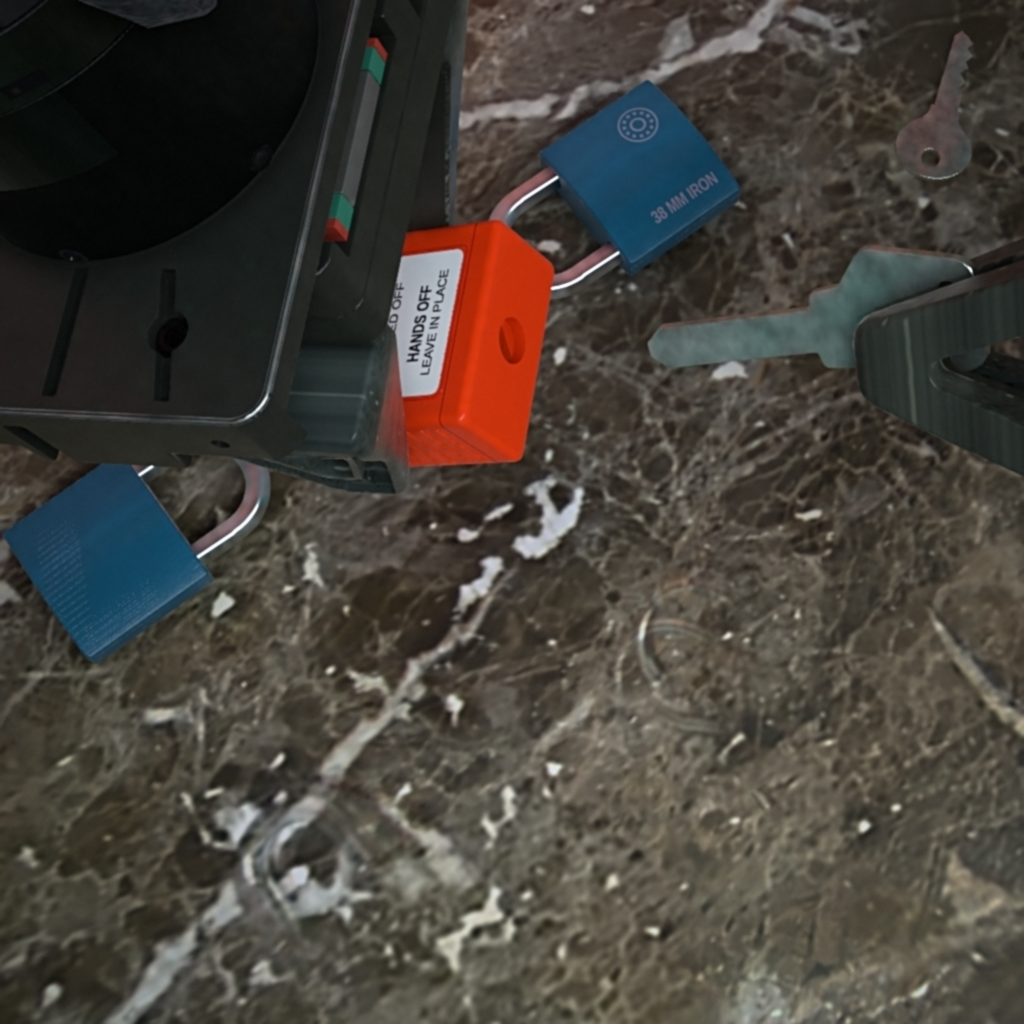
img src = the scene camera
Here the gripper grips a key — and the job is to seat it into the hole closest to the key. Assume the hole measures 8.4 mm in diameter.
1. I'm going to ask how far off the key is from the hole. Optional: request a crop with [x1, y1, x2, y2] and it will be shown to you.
[410, 160, 810, 560]
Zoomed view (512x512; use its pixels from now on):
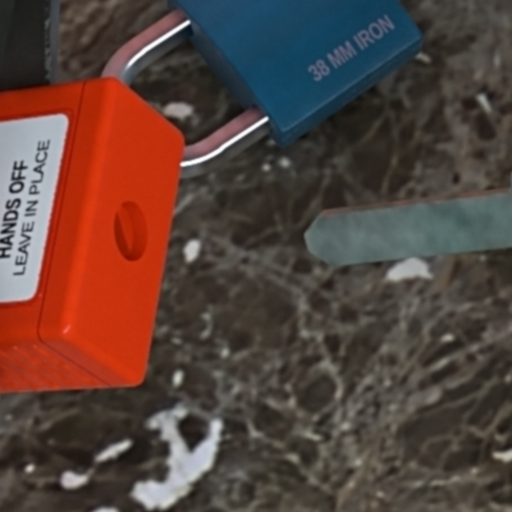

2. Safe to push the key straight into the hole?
No. Tilt the key's rear end 3 deg toward the viewer, pivoting on its leading end. Move the key 3.4 mm toward the top of the picture and 1.7 mm away from the viewer. Then push it straight in.
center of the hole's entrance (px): (130, 231)
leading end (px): (308, 240)
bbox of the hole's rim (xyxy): [113, 200, 147, 261]
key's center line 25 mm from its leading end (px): (489, 219)
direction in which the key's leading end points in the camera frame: [-0.86, 0.06, 0.51]
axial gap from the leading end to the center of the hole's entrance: 28.6 mm
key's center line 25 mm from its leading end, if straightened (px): (485, 224)
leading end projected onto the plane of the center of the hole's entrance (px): (126, 256)
